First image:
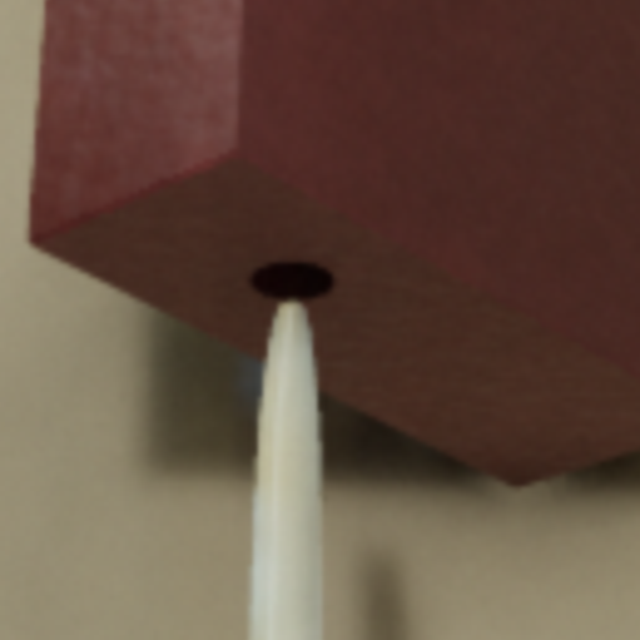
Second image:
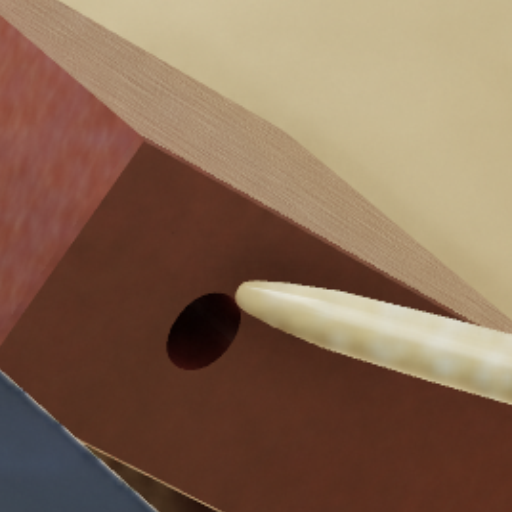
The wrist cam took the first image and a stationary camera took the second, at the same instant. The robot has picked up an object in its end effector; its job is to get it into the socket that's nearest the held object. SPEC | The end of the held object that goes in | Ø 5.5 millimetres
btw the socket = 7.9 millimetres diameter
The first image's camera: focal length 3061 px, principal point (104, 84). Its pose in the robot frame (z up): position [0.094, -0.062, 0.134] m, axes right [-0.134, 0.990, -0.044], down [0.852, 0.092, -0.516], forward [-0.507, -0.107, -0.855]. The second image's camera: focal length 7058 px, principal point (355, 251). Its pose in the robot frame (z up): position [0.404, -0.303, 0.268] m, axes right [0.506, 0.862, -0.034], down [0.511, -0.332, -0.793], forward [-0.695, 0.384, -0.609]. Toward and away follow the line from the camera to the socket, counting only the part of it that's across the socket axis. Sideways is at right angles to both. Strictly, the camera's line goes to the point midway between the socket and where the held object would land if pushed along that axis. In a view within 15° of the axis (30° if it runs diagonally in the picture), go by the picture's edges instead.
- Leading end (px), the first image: (291, 307)
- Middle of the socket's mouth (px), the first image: (292, 281)
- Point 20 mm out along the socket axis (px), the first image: (287, 477)
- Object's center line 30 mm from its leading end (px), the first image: (286, 543)
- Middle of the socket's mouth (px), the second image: (203, 331)
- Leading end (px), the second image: (244, 294)
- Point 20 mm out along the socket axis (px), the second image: (331, 443)
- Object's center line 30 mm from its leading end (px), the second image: (423, 346)
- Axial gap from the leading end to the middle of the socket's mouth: 0.7 cm
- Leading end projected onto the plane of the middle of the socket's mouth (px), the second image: (199, 255)
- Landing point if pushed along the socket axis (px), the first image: (293, 238)
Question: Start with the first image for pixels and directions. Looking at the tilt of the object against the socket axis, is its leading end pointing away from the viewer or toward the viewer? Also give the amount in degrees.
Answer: Away, 23°
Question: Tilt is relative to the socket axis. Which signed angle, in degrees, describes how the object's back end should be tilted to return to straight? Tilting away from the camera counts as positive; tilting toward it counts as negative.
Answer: +23°
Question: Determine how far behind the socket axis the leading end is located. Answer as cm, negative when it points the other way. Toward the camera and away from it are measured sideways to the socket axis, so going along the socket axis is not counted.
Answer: -0.9
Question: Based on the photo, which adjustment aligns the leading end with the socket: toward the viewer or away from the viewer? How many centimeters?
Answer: Away, 0.9 cm
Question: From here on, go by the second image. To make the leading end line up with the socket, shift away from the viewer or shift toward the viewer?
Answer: Away
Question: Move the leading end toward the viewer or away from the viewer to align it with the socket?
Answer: Away
